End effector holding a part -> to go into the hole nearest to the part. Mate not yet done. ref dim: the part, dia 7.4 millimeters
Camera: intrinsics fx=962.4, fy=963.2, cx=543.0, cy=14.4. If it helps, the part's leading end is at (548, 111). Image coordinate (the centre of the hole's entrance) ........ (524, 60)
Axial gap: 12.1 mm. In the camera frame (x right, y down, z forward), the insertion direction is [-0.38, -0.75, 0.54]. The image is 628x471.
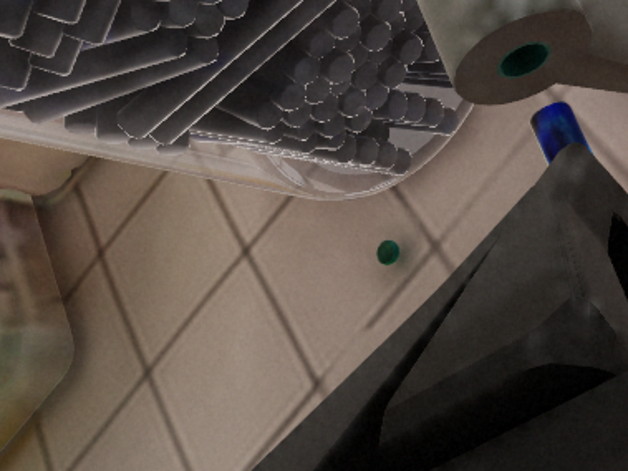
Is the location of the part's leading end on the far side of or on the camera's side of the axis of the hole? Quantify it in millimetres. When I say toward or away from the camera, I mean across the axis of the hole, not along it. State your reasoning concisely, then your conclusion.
Leading end at (548, 111), hole at (524, 60)
Gap along the axis ≈ 12.1 mm
Pushed straight in, it lands at (521, 55)
Its miss has a component of 5.8 px towards the camera
Scale that way ≈ 2.94 px/mm
Offset = 5.8 / 2.94 = 2.0 mm
Answer: camera's side, 2.0 mm
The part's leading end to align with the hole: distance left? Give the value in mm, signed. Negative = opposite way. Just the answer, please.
-0.1
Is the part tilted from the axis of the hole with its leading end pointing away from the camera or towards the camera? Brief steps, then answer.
Leading end at (548, 111)
10 mm back along its center line: (572, 164)
If it were straight, that would be at (572, 161)
The difference has a component of 3.8 px away from the camera
At about 2.55 px/mm, that's 3.8 / 2.55 = 1.5 mm
Its rear end leans asin(1.5 / 10) = 9° that way, so its leading end points towards the camera
Answer: towards
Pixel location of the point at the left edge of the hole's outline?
(501, 71)
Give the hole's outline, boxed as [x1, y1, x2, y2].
[500, 44, 547, 76]
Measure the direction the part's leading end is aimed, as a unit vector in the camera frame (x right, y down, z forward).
[-0.40, -0.82, 0.41]
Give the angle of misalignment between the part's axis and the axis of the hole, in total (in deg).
9°
